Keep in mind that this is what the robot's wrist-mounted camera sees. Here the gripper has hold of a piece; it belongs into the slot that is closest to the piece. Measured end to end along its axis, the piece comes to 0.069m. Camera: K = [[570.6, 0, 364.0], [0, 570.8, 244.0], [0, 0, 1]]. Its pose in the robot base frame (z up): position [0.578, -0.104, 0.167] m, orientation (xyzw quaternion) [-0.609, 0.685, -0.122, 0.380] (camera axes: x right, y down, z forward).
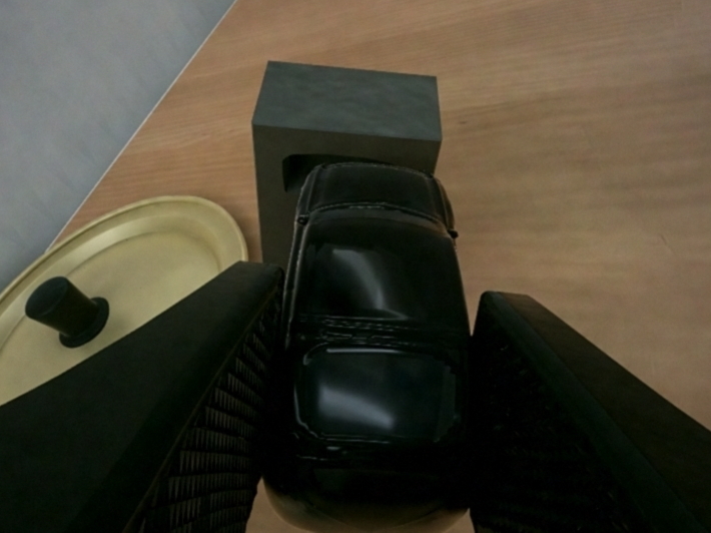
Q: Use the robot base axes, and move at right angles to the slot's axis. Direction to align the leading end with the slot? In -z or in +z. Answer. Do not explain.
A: -z
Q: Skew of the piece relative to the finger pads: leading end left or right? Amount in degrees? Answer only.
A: 1.5° left
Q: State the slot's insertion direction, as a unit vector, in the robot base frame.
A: [1.00, 0.00, 0.00]
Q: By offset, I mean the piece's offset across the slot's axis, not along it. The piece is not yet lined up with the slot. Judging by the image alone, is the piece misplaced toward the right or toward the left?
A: Toward the right
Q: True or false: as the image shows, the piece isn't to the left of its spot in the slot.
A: True
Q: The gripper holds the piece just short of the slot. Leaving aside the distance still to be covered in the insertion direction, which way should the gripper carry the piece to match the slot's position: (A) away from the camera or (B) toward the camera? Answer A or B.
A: A
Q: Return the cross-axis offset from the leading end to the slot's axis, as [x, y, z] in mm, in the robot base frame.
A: [0.0, 13.9, -11.7]
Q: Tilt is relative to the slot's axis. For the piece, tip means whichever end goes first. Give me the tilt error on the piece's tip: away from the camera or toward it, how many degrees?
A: Away from the camera, 5.4°
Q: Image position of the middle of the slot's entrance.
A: [340, 177]
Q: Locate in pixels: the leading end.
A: [375, 176]
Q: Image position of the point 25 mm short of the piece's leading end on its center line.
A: [373, 262]
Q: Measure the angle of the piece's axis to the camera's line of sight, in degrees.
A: 35.7
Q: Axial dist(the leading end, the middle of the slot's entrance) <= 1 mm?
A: No
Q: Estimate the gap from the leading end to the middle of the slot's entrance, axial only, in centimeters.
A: 1.77
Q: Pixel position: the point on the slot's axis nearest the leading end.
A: [336, 229]
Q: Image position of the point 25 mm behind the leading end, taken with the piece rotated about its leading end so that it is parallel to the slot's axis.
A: [372, 272]
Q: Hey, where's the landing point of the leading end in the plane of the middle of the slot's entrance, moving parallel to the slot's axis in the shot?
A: [376, 123]
